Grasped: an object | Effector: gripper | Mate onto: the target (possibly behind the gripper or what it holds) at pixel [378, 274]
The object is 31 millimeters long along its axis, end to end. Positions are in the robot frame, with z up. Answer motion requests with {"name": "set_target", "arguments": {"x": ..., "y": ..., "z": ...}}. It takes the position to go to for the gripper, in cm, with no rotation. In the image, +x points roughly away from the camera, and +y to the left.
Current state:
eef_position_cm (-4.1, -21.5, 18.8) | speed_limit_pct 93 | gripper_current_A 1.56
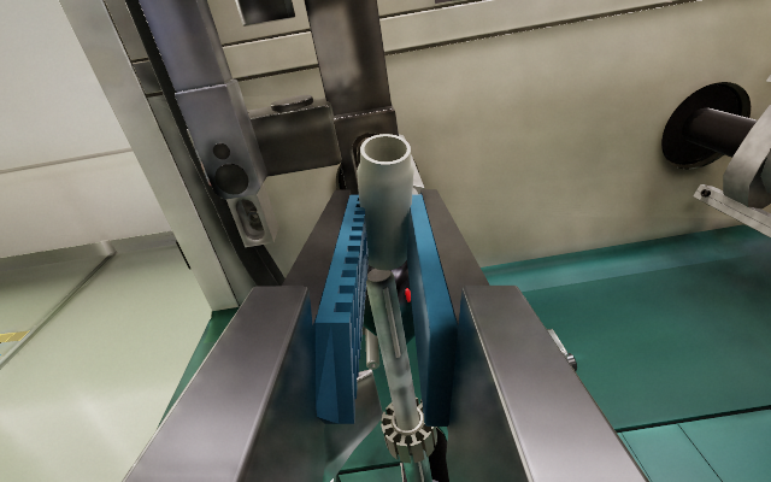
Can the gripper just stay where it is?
{"name": "set_target", "arguments": {"x": -4.1, "y": -21.5, "z": 18.8}}
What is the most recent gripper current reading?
1.56 A
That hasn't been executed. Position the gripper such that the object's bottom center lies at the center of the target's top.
{"name": "set_target", "arguments": {"x": -4.1, "y": -21.2, "z": 18.2}}
